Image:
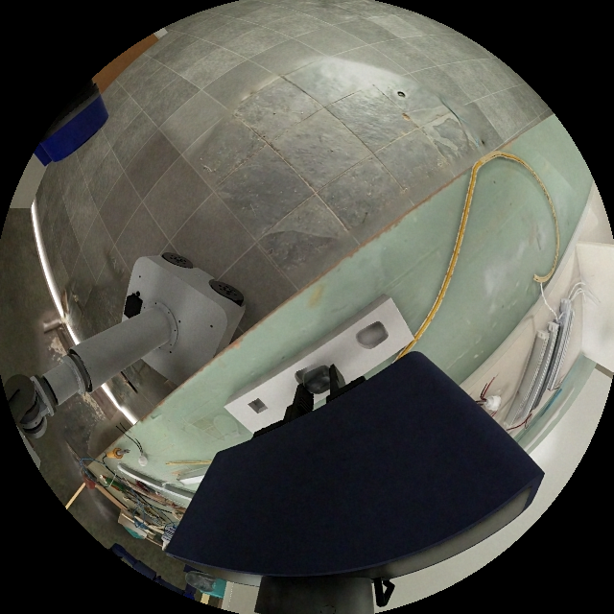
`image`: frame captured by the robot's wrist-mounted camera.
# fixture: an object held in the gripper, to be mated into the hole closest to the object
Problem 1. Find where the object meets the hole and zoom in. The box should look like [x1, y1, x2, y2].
[280, 330, 380, 430]
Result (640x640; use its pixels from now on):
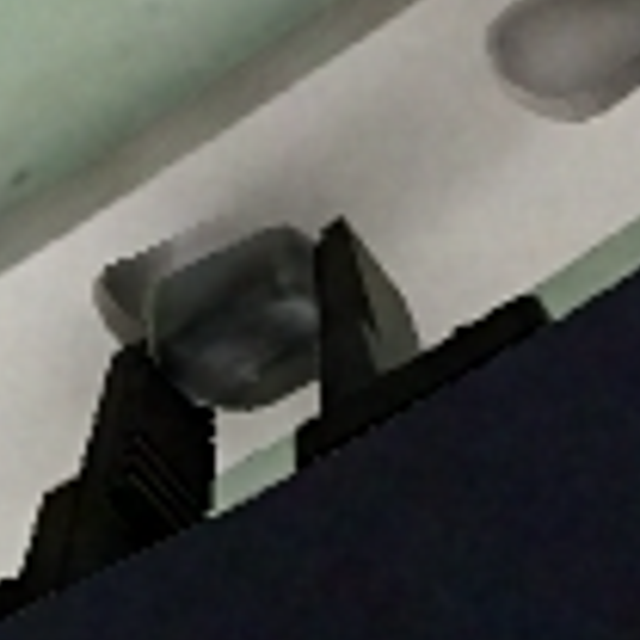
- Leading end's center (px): (243, 291)
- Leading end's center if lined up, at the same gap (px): (192, 324)
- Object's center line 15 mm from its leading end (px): (255, 359)
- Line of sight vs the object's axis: 39°
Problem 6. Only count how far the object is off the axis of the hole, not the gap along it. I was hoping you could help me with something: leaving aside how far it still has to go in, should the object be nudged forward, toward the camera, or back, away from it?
back
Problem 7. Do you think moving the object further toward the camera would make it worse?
Yes
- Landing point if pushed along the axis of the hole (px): (242, 265)
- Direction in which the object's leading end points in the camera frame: [-0.07, -0.34, 0.94]
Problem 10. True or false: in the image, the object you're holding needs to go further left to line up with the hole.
True
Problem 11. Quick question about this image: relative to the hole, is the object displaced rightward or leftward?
It's displaced rightward.
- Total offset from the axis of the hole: 0.0092 m
